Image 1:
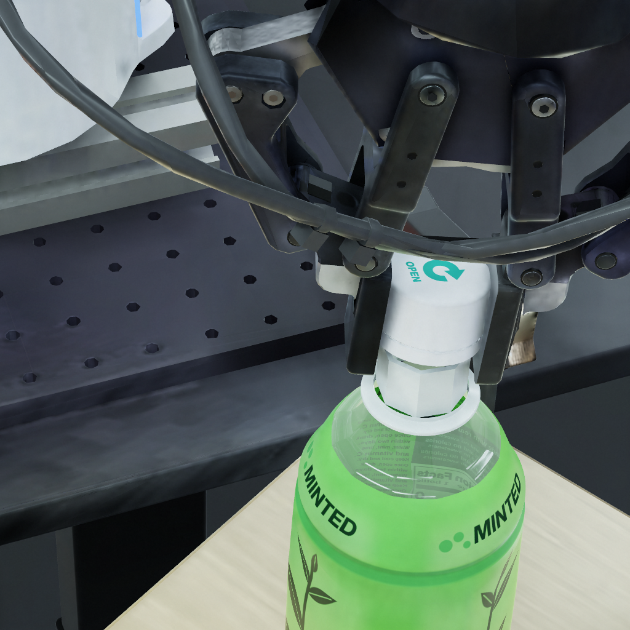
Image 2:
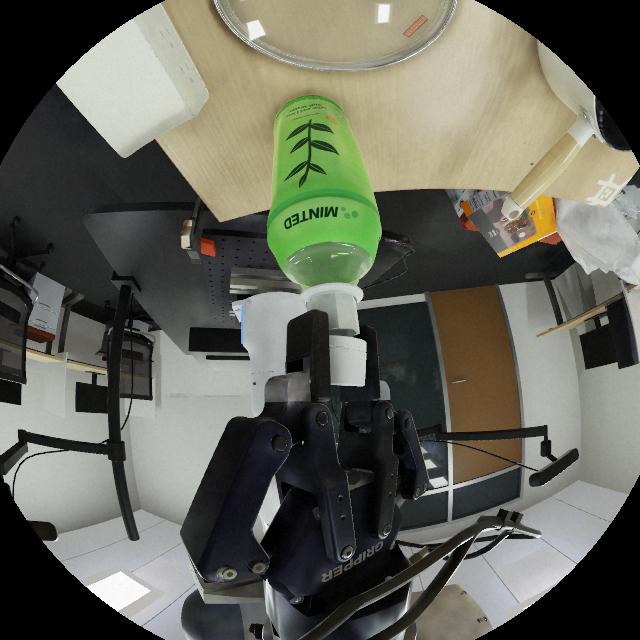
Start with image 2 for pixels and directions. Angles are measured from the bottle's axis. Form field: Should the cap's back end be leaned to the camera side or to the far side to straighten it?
The back end should be leaned 2° to the camera side.
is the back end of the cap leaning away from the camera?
yes
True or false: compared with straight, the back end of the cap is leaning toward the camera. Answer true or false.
false
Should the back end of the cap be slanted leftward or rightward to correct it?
It should be slanted rightward.
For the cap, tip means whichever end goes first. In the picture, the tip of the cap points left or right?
right
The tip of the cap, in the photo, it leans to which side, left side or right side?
right
